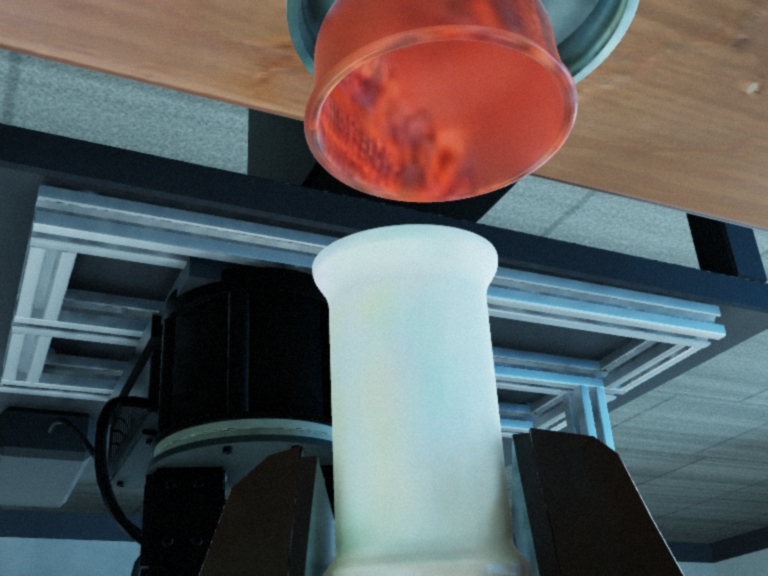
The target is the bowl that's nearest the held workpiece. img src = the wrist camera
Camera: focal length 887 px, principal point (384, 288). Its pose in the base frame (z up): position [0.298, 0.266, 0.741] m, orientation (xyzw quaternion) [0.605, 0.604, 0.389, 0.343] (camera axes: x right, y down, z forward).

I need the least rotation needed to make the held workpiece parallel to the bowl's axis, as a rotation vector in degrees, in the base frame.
[0, -6, 0]

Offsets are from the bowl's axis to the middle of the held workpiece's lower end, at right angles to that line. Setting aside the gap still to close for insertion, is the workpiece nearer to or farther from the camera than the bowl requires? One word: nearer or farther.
nearer

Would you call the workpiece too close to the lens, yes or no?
Yes

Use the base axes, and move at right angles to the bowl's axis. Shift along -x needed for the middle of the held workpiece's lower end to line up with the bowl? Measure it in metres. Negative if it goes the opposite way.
0.0002

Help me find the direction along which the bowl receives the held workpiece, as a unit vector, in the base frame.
[0.00, 0.00, -1.00]

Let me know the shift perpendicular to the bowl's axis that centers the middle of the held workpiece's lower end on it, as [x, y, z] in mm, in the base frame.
[-0.2, 8.0, 0.0]

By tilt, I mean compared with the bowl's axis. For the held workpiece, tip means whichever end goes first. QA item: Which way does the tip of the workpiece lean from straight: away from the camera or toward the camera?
The tip leans 6° toward the camera.

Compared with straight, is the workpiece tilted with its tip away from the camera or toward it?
It's tilted with its tip toward the camera.

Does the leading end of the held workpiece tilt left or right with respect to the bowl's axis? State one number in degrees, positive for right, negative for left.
1
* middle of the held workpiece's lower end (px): (404, 263)
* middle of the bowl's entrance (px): (440, 129)
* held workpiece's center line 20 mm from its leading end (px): (413, 385)
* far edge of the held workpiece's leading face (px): (410, 296)
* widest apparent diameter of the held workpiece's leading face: 185 px
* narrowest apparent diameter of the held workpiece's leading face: 73 px
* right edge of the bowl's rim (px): (565, 117)
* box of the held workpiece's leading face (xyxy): [312, 223, 497, 296]
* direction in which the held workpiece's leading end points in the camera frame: [-0.05, -0.93, 0.37]
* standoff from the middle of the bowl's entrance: 0.0261 m
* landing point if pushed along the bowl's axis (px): (394, 131)
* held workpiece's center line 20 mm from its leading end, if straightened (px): (413, 380)
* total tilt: 6°
